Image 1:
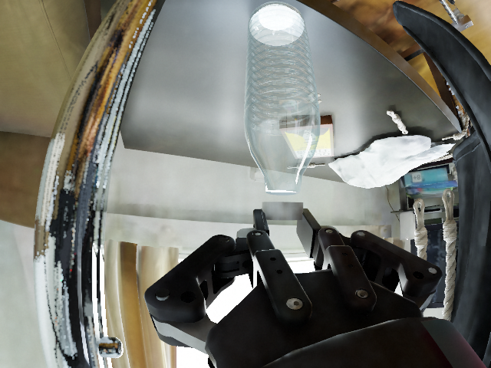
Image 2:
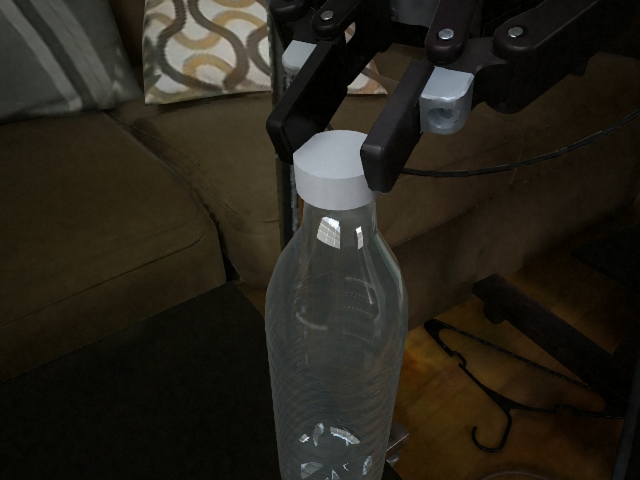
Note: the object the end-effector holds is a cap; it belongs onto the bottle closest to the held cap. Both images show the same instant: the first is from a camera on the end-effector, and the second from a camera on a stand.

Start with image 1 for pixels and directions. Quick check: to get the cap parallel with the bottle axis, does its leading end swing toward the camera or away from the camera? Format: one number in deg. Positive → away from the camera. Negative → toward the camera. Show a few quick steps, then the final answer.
If it were straight, the cap would be seen about 82° from end-on
It's seen about 89° from end-on
Its tail end leans 89 - 82 = 7° away from the camera, so its leading end points toward the camera
Answer: 7

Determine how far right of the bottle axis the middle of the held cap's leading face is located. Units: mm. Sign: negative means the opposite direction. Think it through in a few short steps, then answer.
Leading end at (282, 202), bottle at (283, 192)
Gap along the axis ≈ 7.1 mm
Pushed straight on, it lands at (282, 192)
Its miss has a component of 0.5 px left
Scale that way ≈ 1.39 px/mm
Offset = 0.5 / 1.39 = 0.4 mm
Answer: -0.4

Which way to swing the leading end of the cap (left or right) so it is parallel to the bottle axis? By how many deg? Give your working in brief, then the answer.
Leading end at (282, 202)
10 mm back along its center line: (282, 216)
If it were straight, that would be at (282, 216)
The difference has a component of 0.2 px left
At about 1.41 px/mm, that's 0.2 / 1.41 = 0.1 mm
Its tail end leans asin(0.1 / 10) = 1° that way, so its leading end points right
Answer: left, 1 deg

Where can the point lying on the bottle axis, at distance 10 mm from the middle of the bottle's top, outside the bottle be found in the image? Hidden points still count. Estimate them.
(283, 206)

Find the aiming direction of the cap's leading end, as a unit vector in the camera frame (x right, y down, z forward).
[0.02, -1.00, 0.10]

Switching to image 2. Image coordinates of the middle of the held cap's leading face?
(339, 183)

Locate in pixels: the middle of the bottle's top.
(340, 201)

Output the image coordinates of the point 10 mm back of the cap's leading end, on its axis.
(338, 157)

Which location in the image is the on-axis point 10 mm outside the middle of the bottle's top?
(340, 175)

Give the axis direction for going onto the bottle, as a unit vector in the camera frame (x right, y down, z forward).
[-0.01, 0.81, 0.59]

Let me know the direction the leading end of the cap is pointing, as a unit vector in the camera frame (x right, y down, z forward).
[0.05, 0.74, 0.67]

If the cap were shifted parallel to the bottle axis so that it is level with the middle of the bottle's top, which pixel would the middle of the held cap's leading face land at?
(338, 201)

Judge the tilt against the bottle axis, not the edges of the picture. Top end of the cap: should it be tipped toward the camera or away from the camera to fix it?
away

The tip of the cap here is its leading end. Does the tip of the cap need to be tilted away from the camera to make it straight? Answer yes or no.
no

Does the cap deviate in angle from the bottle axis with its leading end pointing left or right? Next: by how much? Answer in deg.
right, 3 deg
